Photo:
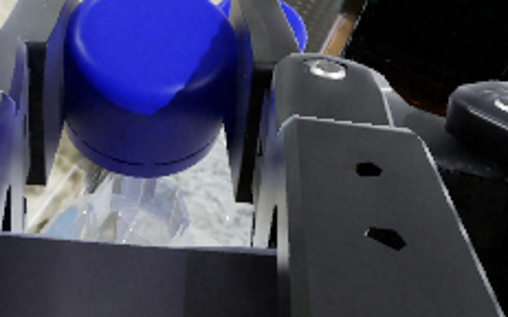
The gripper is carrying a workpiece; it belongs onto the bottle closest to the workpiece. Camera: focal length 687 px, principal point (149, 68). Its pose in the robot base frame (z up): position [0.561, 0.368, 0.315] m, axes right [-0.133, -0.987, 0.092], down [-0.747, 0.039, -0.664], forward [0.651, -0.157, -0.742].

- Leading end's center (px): (142, 110)
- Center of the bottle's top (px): (138, 211)
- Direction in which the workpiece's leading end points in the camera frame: [-0.10, 0.66, 0.74]
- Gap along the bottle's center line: 3.99 cm
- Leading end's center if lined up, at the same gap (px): (156, 100)
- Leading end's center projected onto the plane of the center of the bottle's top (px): (127, 220)

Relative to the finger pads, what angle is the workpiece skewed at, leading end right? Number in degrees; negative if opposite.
-2

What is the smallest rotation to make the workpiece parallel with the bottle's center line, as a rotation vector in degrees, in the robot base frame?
[0, 0, 0]

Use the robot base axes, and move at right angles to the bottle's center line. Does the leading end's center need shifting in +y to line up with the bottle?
No

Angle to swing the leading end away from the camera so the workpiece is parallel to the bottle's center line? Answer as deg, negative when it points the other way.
0

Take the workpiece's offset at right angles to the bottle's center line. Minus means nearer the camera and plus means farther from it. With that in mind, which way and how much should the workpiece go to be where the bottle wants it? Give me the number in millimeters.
+2.7 mm

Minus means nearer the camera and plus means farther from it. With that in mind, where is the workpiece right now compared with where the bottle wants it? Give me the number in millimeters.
-2.7 mm

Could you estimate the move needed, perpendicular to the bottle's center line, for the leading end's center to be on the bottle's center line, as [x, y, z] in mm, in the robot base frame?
[2.0, -2.9, 0.0]
